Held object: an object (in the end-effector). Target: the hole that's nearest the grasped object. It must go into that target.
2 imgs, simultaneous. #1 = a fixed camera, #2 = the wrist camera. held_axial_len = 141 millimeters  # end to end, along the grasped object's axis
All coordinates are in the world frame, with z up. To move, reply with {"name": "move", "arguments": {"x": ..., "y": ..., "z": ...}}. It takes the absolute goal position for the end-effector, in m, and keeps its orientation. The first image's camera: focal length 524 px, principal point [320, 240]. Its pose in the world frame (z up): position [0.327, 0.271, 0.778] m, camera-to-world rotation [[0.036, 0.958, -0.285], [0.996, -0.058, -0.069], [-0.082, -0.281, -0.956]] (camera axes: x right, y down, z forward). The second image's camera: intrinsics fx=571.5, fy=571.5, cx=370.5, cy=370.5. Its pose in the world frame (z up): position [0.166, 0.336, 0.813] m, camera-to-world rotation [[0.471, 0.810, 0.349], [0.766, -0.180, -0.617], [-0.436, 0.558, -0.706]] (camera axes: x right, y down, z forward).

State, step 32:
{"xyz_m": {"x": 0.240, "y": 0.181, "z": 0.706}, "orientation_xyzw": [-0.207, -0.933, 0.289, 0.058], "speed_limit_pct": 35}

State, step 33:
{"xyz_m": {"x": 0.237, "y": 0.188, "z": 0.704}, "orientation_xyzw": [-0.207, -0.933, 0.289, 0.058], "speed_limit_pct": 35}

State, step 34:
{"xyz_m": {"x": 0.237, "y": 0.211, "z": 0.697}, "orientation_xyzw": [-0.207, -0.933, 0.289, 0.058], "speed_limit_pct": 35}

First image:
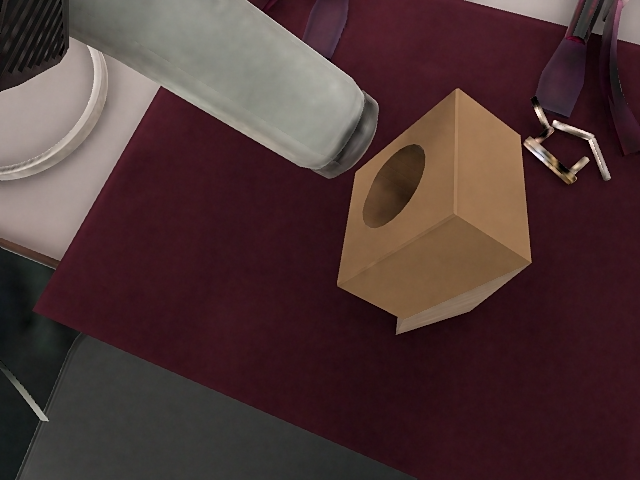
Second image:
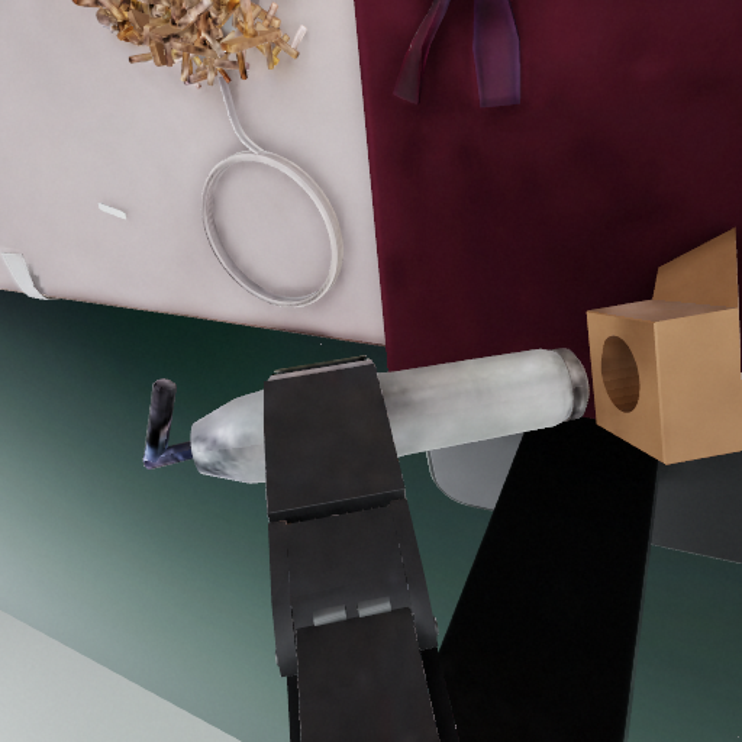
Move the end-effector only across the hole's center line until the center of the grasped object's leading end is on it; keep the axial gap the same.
{"name": "move", "arguments": {"x": 0.239, "y": 0.208, "z": 0.694}}

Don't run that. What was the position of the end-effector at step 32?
{"x": 0.240, "y": 0.181, "z": 0.706}

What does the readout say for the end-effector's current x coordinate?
0.237

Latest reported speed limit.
35%
